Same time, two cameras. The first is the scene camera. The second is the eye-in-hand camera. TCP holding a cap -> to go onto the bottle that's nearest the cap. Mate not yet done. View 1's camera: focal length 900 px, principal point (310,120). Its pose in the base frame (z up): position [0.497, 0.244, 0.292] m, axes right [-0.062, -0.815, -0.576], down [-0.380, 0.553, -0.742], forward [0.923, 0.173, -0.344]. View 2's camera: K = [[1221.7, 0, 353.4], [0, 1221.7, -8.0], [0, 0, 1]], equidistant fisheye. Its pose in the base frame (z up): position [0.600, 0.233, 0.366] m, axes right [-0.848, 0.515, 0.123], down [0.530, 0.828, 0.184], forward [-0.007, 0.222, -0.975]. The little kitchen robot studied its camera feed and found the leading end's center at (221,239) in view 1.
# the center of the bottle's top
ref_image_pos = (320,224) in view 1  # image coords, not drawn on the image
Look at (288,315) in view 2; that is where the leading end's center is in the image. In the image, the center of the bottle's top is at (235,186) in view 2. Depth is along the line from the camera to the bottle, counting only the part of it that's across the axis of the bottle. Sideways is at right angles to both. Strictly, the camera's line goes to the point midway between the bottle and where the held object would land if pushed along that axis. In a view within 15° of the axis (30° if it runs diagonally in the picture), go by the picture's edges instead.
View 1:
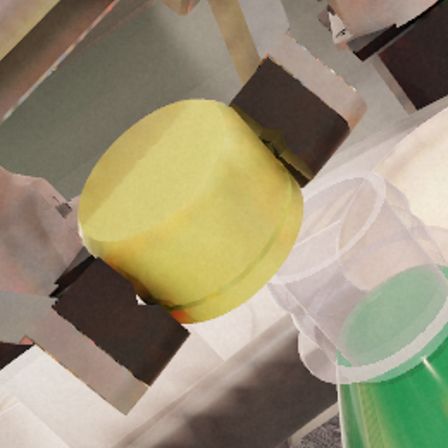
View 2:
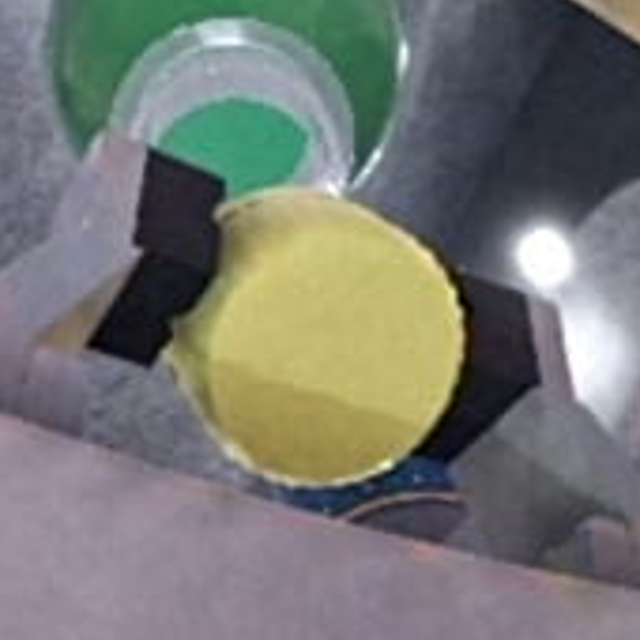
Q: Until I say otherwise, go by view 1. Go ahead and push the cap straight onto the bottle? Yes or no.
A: No. Tilt the cap's back end 15.0 degrees farther from the camera, pivoting on its leading end. Shift the cap 13.6 mm right and 7.1 mm closer to the camera. Then slide it straight on.
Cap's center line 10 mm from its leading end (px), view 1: (186,203)
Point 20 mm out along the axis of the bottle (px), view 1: (245,132)
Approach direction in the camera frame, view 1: [0.58, 0.74, 0.34]
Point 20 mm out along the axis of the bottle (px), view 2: (241,251)
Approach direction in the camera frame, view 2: [-0.12, -0.18, 0.98]
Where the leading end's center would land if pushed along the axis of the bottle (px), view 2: (284,293)
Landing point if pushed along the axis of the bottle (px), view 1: (244,265)
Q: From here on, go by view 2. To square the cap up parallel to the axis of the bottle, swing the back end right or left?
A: Left
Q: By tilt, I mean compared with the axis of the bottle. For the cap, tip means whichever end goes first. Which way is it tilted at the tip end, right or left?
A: left
